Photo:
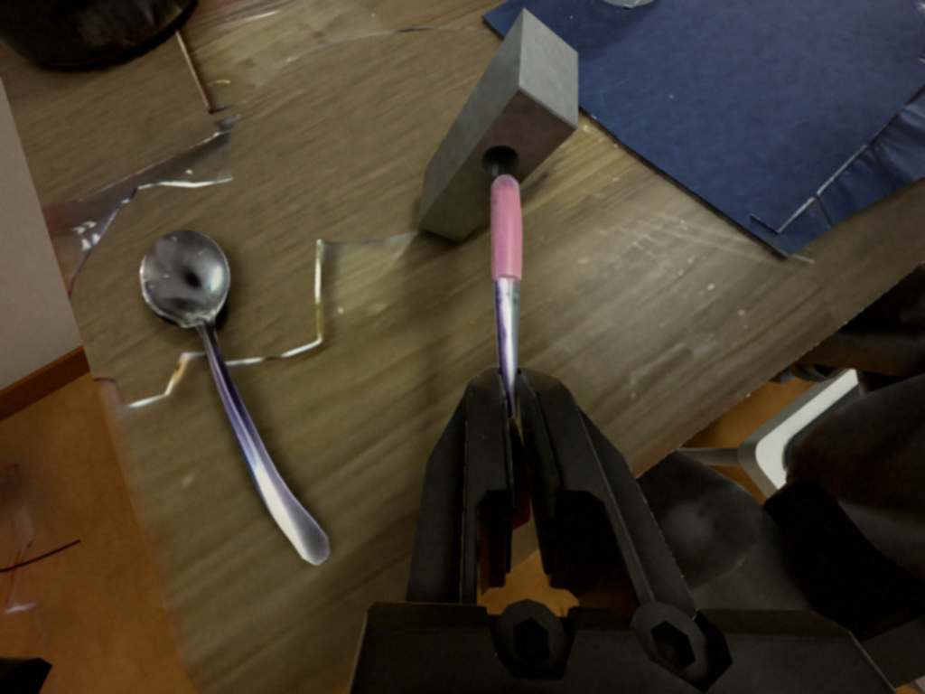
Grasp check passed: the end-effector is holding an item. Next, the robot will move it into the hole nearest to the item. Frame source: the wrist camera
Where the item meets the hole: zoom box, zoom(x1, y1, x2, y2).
zoom(430, 100, 600, 270)
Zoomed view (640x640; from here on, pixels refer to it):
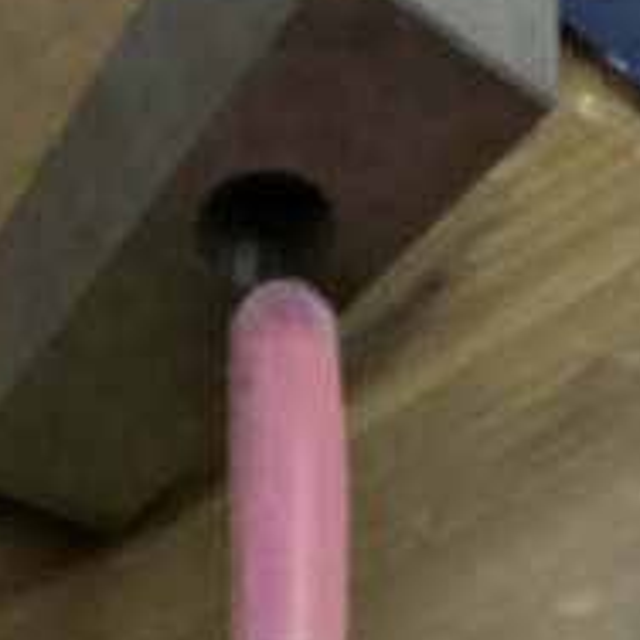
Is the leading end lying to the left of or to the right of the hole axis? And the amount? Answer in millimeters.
2.1 mm right
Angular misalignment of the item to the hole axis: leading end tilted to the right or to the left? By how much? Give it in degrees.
3.8° left
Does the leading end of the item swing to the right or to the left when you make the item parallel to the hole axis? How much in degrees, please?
3.8° right
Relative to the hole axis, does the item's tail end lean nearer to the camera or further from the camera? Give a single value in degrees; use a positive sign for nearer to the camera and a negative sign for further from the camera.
0.7
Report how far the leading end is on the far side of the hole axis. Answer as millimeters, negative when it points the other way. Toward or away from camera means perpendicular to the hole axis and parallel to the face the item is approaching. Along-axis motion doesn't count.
3.9
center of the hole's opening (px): (265, 231)
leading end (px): (281, 298)
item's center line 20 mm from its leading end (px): (283, 466)
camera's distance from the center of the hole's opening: 14.5 cm
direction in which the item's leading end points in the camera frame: [0.03, -0.95, 0.30]
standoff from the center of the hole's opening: 4.5 mm
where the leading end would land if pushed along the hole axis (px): (284, 263)
